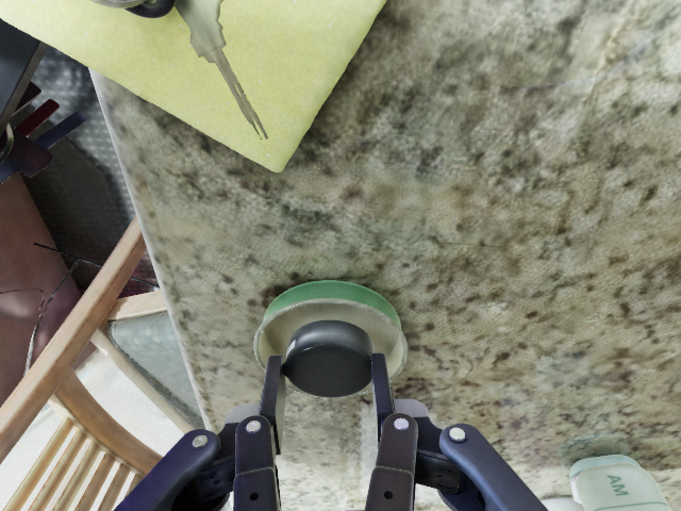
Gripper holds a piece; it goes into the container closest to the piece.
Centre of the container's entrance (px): [330, 355]
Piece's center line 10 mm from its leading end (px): [330, 366]
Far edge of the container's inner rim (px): [328, 396]
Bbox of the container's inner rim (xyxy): [258, 303, 403, 396]
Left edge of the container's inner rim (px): [257, 351]
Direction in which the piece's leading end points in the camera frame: [0.01, -0.63, 0.78]
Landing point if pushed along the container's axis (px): [331, 344]
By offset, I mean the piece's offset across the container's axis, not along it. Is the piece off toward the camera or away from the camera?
toward the camera
